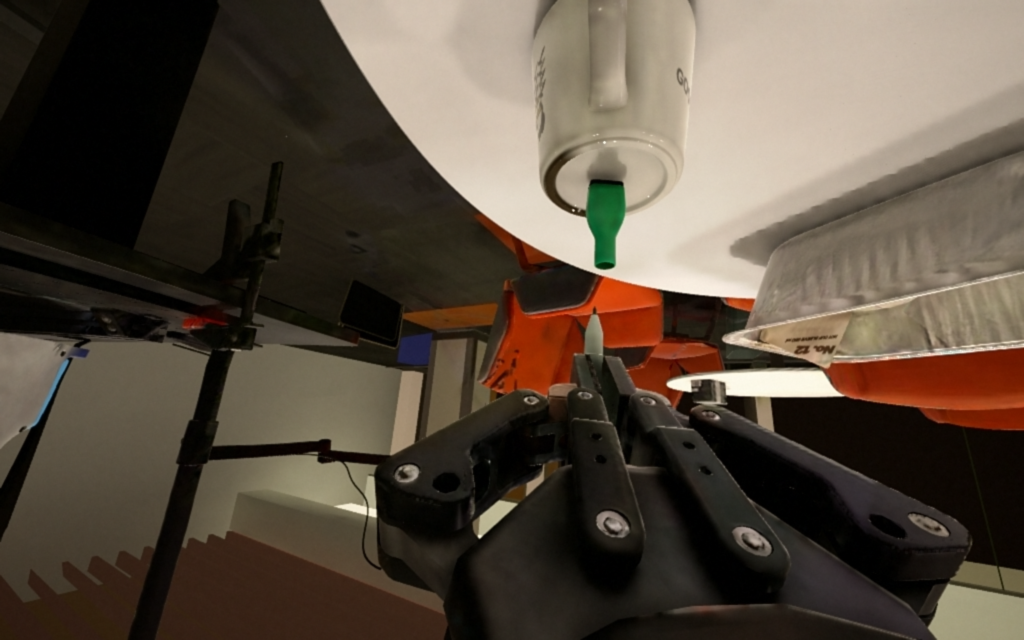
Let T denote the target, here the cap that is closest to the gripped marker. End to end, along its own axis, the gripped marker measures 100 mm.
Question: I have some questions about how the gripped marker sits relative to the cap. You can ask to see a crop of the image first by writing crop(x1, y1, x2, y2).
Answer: crop(520, 220, 660, 360)
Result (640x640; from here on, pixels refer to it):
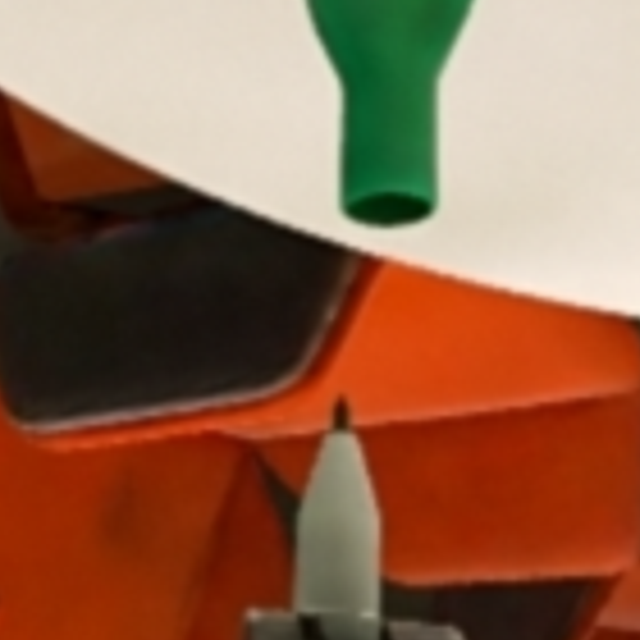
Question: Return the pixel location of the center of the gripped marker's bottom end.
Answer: (341, 390)
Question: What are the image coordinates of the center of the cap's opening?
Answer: (388, 209)
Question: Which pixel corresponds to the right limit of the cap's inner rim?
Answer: (432, 209)
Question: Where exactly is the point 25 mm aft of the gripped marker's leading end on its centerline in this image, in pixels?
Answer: (335, 621)
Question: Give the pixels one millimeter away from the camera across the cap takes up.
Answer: 3.7
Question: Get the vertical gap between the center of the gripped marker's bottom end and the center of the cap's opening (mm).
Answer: 22.0 mm
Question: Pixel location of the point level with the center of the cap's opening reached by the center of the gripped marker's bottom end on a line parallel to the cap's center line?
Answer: (345, 201)
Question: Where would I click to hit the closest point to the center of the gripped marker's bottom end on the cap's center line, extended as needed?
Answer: (386, 398)
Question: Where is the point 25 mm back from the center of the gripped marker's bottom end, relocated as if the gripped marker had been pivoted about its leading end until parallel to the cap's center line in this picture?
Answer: (338, 622)
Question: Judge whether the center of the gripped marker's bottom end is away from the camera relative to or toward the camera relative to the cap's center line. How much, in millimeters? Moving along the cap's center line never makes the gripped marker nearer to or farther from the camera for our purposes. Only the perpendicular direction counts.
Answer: toward, 2.5 mm
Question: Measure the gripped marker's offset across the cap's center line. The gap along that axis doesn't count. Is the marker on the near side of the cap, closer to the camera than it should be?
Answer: Yes
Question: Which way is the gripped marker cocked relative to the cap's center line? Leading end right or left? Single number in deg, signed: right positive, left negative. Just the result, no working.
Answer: 1
